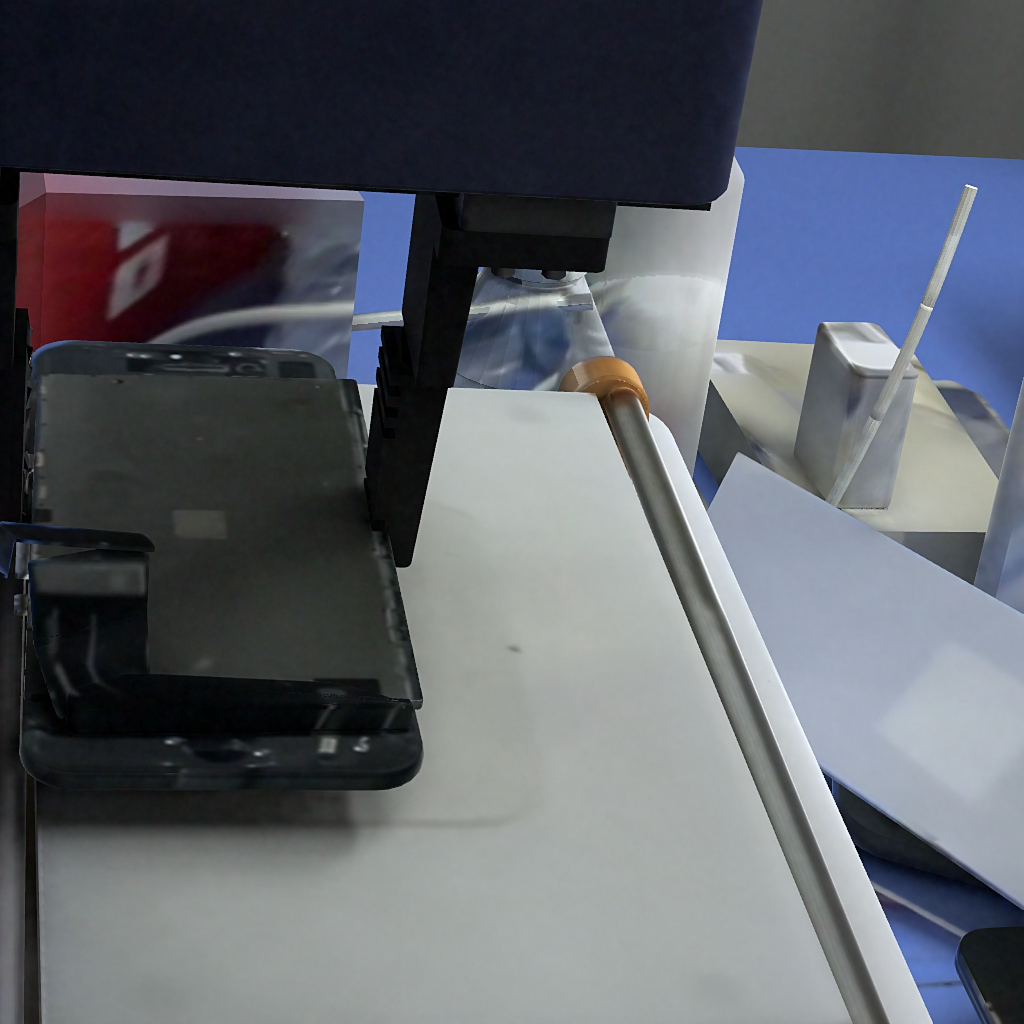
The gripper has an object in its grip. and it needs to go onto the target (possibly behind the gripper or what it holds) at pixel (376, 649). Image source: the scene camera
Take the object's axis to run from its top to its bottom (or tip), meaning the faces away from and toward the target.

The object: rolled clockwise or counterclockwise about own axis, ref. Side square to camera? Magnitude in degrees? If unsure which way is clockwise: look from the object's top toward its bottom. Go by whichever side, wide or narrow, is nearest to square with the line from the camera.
counterclockwise, 5 degrees

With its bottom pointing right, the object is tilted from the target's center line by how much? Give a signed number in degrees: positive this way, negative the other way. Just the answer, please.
0

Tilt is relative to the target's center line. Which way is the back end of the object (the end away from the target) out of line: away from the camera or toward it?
Toward it

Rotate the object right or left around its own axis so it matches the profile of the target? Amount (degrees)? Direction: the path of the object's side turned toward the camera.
right, 1 degree

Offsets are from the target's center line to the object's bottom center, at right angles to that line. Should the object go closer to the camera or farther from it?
Closer

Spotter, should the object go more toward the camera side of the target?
Yes
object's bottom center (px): (201, 549)
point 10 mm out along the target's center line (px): (381, 598)
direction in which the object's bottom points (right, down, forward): [-0.12, 0.85, 0.52]
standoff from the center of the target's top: 11.1 mm
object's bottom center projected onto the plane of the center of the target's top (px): (197, 606)
